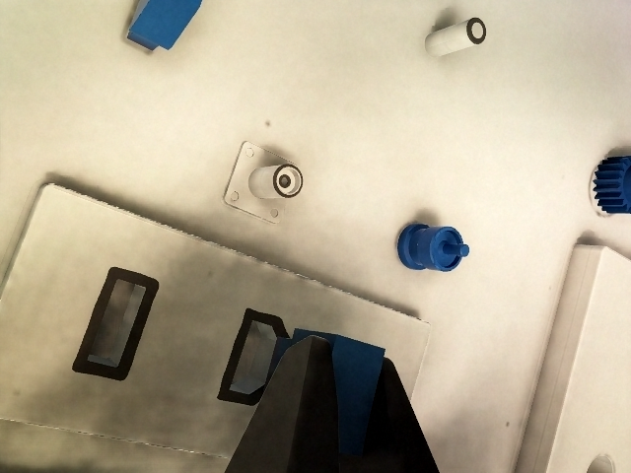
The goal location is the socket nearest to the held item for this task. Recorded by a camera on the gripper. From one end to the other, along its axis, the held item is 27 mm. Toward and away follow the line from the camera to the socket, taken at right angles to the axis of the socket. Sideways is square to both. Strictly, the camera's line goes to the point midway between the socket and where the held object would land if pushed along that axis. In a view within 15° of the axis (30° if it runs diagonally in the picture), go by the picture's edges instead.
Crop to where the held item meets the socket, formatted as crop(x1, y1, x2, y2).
crop(150, 263, 360, 473)
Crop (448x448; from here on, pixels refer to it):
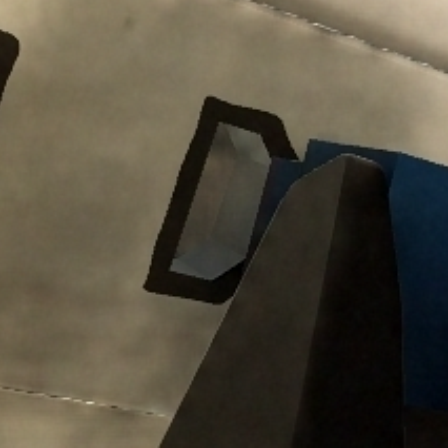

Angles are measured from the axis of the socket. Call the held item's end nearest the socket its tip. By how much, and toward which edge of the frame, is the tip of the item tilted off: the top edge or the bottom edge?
5° toward the bottom edge

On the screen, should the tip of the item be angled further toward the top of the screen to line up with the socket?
Yes

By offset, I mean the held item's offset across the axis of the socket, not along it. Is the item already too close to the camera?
Yes

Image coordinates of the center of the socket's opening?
[229, 205]

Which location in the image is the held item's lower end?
[284, 240]

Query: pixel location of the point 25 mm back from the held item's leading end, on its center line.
[414, 279]

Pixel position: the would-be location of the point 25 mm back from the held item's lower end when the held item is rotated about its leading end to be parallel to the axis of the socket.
[413, 306]

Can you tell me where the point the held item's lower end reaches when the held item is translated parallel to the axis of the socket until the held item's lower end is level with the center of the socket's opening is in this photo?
[206, 201]

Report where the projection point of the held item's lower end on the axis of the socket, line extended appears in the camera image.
[309, 245]
